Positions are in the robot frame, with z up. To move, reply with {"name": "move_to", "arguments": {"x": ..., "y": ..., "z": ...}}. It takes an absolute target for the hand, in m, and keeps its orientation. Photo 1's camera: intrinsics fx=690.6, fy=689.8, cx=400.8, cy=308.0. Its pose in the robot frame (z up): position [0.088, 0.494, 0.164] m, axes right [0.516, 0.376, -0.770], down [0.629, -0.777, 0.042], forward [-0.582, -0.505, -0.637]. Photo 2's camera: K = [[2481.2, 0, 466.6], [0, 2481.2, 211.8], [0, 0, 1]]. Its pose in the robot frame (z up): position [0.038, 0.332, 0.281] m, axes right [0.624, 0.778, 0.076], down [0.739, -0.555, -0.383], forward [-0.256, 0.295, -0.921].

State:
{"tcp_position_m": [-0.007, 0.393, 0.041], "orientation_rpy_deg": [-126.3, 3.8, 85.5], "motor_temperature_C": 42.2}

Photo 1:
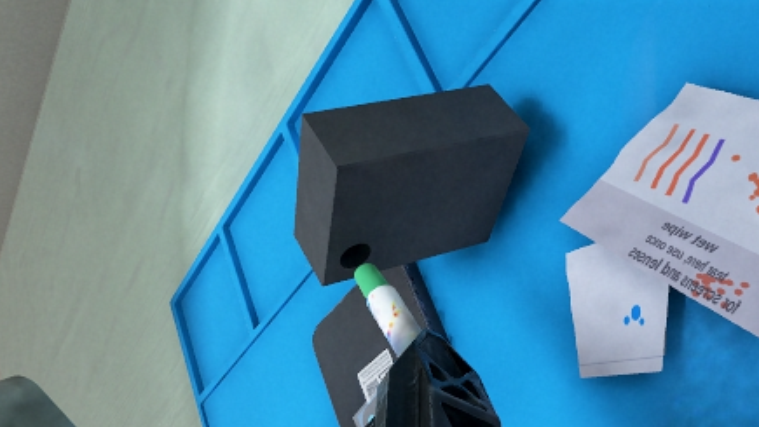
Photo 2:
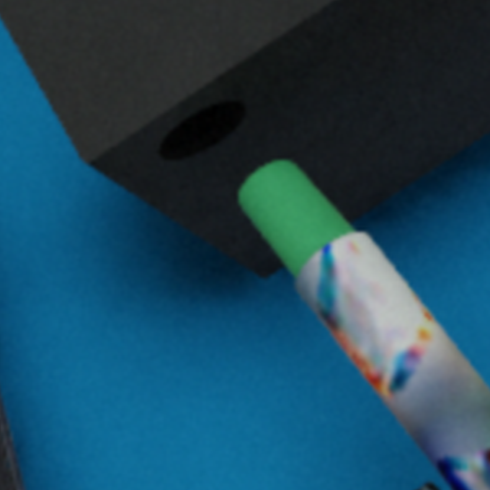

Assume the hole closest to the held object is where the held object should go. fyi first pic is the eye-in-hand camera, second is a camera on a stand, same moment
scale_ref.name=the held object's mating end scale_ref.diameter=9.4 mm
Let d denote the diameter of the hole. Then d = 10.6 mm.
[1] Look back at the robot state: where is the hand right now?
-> [-0.007, 0.393, 0.041]
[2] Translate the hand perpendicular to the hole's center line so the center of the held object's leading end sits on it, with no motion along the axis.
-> {"name": "move_to", "arguments": {"x": -0.007, "y": 0.391, "z": 0.038}}
